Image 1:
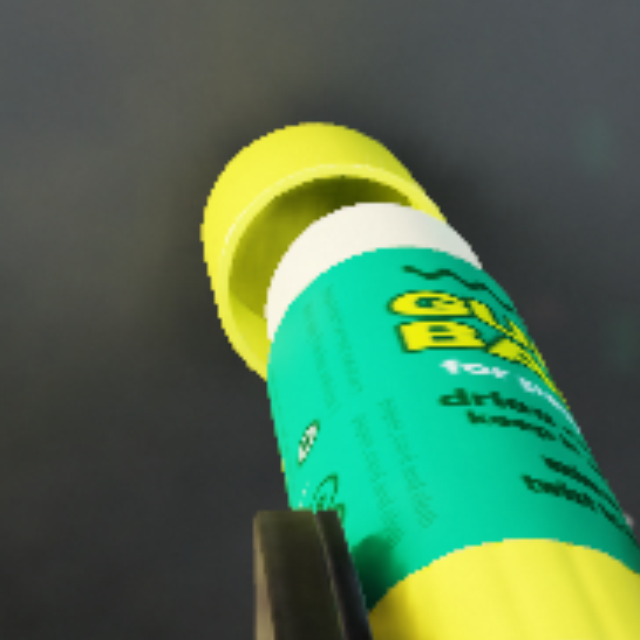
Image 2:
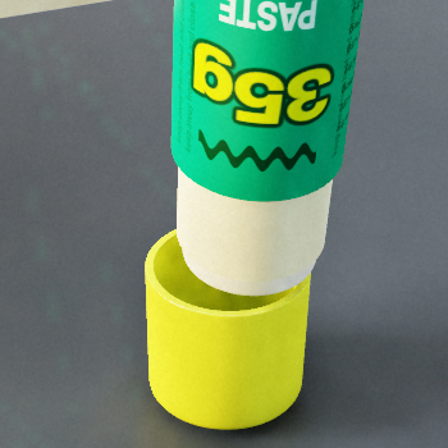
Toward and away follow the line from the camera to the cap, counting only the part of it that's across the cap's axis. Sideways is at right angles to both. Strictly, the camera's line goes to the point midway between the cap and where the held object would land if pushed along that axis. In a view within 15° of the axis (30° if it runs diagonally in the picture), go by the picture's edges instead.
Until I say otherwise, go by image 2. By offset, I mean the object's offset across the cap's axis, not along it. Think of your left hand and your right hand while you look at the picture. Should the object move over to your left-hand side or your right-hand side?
It should move over to the left-hand side.
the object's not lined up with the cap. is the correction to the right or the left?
to the left
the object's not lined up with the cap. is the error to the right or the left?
to the right
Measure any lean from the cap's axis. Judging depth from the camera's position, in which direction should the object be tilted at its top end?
Away from the camera's position
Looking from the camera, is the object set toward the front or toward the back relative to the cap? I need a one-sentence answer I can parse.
It is set toward the back.
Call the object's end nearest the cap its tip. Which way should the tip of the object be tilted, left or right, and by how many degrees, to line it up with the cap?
Right, 2 degrees
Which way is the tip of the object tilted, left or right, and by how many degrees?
Left, 2 degrees
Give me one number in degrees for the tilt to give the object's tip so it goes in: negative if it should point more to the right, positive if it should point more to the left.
-2°
